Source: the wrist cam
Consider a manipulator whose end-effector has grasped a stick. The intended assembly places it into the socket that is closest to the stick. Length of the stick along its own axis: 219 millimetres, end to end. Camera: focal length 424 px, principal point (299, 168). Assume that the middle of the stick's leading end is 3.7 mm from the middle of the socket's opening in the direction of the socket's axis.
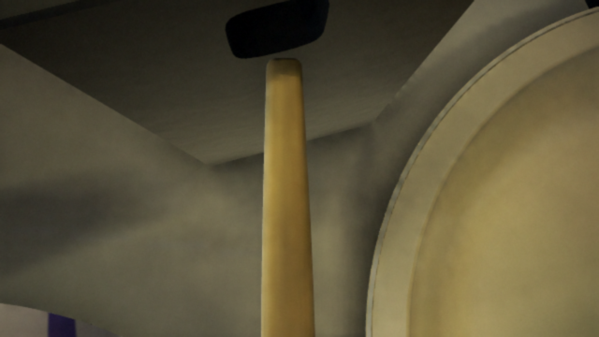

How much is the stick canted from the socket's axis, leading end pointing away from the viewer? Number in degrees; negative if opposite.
+2
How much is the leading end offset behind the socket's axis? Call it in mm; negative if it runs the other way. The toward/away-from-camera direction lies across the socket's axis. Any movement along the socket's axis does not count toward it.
0
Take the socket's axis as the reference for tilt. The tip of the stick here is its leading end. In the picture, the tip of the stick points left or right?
right
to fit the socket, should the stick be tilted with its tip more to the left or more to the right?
left
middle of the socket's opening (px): (278, 30)
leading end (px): (284, 67)
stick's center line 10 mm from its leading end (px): (285, 172)
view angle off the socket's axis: 66°
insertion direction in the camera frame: [-0.26, -0.96, 0.10]
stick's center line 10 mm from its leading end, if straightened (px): (312, 168)
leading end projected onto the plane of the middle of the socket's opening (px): (274, 30)
